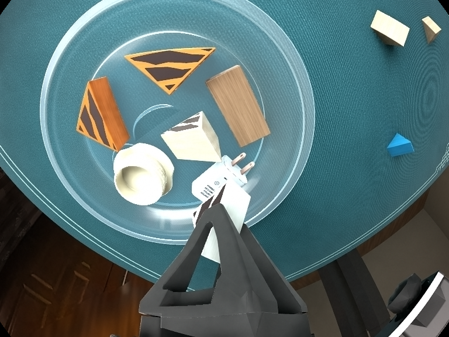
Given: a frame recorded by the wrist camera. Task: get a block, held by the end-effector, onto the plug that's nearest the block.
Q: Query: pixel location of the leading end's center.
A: (221, 204)
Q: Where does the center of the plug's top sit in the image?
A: (219, 189)
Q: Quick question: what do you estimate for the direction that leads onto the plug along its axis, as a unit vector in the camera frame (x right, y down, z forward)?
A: [-0.09, -0.54, 0.84]
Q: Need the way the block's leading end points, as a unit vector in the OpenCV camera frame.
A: [-0.29, -0.43, 0.86]
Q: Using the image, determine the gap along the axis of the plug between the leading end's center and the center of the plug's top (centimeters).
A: 2.14 cm
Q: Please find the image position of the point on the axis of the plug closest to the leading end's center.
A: (221, 206)
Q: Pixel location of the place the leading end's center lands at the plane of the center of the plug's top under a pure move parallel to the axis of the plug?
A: (219, 187)
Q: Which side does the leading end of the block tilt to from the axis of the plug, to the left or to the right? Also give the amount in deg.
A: left, 12°
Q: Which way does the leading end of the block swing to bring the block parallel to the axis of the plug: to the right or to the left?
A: right
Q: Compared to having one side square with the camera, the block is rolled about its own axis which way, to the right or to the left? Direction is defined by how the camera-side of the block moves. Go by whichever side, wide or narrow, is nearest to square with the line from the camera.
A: left
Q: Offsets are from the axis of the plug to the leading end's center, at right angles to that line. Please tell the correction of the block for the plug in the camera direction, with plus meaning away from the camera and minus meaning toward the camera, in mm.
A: +1.8 mm
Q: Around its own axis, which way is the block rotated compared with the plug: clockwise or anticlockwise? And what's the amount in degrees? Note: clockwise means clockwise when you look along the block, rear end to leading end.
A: clockwise, 3°
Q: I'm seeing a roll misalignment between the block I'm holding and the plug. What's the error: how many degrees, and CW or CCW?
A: 3° CW
